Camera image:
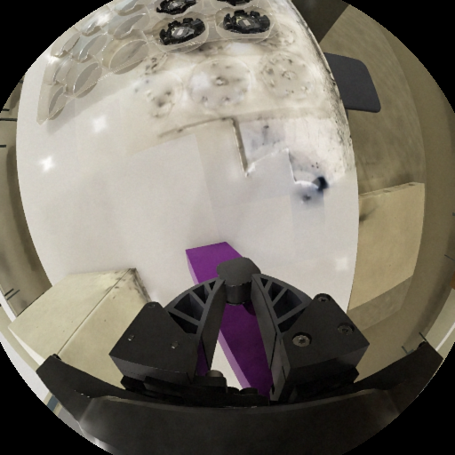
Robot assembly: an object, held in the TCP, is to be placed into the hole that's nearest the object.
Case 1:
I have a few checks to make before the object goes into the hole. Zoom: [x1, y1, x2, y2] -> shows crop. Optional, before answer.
[190, 260, 310, 380]
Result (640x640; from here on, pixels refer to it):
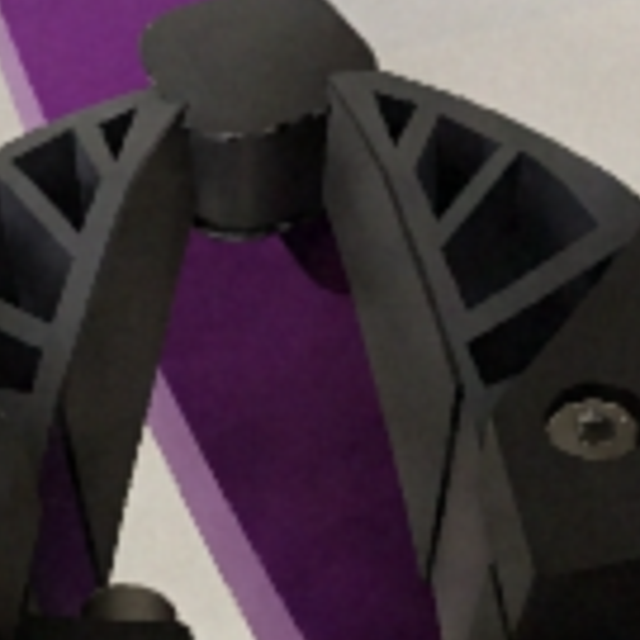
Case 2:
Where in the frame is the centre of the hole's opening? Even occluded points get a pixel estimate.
(366,228)
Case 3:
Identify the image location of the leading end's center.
(260,164)
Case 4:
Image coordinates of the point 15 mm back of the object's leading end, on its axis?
(257,86)
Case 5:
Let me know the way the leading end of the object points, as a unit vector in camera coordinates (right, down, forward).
[0.07, 0.90, 0.44]
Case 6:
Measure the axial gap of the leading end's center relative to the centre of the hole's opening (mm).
26.5
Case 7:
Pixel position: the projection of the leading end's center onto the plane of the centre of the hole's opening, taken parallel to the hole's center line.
(266,293)
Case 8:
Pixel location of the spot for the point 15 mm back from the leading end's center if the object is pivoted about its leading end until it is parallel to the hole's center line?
(255,75)
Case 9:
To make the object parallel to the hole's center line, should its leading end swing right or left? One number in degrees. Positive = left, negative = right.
-1
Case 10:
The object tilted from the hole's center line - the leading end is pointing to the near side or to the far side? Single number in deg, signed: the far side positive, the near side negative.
9
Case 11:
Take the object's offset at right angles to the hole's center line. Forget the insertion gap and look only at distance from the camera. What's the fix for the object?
Move it away from the camera.
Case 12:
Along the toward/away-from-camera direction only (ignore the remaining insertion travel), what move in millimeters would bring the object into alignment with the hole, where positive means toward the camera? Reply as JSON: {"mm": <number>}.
{"mm": -15.2}
